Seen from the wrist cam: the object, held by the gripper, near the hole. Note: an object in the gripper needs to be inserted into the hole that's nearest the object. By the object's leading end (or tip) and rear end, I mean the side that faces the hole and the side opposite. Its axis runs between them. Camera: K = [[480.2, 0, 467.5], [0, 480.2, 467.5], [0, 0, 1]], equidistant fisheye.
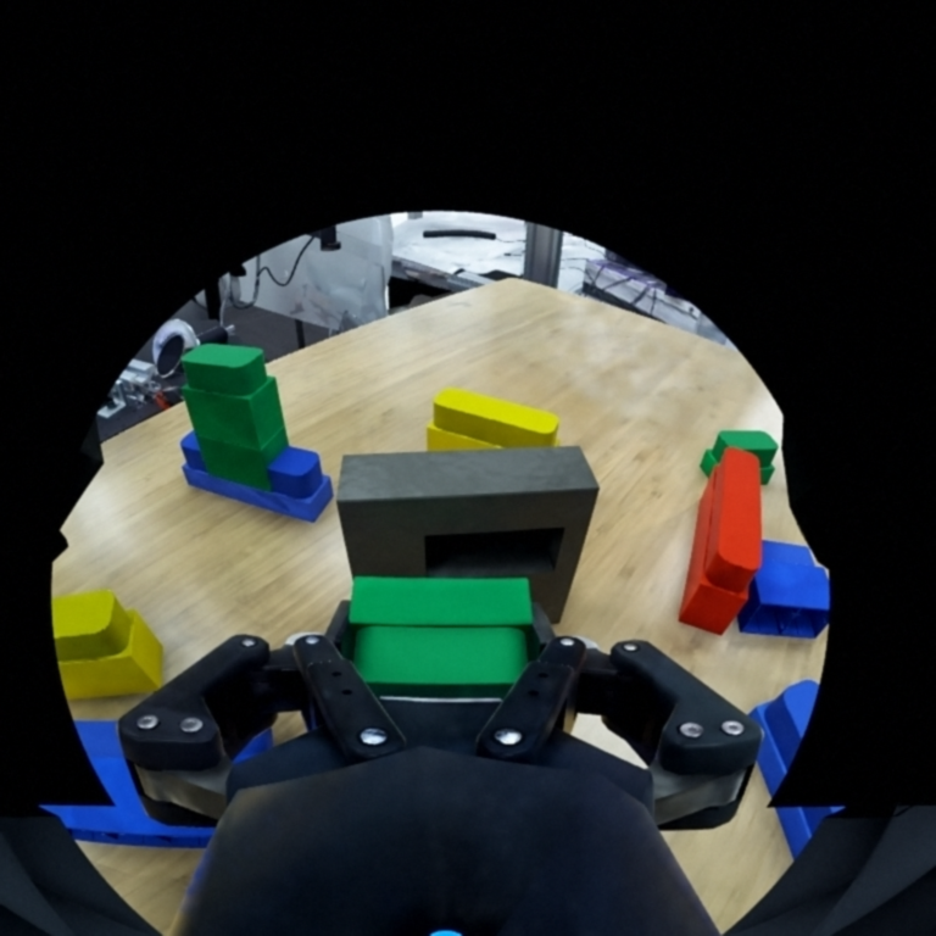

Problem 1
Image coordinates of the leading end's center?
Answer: (441, 599)

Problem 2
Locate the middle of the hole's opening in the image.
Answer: (494, 555)

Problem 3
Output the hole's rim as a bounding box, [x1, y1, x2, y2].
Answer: [424, 526, 565, 580]

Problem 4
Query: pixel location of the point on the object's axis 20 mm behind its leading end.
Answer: (440, 646)

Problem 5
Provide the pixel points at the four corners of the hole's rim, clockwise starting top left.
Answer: (424, 535), (565, 526), (554, 571), (426, 580)

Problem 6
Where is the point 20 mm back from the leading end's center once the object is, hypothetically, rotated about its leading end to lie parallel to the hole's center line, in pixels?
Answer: (445, 643)

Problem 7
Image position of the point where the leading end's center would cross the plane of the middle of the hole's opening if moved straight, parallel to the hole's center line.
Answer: (435, 531)

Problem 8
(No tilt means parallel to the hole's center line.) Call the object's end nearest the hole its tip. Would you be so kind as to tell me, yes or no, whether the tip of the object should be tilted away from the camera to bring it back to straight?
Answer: Yes

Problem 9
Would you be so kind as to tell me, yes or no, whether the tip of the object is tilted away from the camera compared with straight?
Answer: No

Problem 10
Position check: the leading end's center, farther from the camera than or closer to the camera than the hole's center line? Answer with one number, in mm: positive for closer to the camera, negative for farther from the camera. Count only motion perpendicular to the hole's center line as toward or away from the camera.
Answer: 21

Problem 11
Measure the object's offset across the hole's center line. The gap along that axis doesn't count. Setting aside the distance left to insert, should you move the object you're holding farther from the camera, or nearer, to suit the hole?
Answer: Farther

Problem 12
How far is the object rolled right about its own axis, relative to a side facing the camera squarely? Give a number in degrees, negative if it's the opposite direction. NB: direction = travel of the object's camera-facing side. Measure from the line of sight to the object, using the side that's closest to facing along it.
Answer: 0

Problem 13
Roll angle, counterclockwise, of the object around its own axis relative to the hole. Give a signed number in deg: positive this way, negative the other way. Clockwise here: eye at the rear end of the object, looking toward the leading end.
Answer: 0

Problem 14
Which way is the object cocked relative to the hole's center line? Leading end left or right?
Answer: right

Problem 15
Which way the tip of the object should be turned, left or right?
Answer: It should be turned to the left.

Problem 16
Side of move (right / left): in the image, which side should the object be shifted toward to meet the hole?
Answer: Right
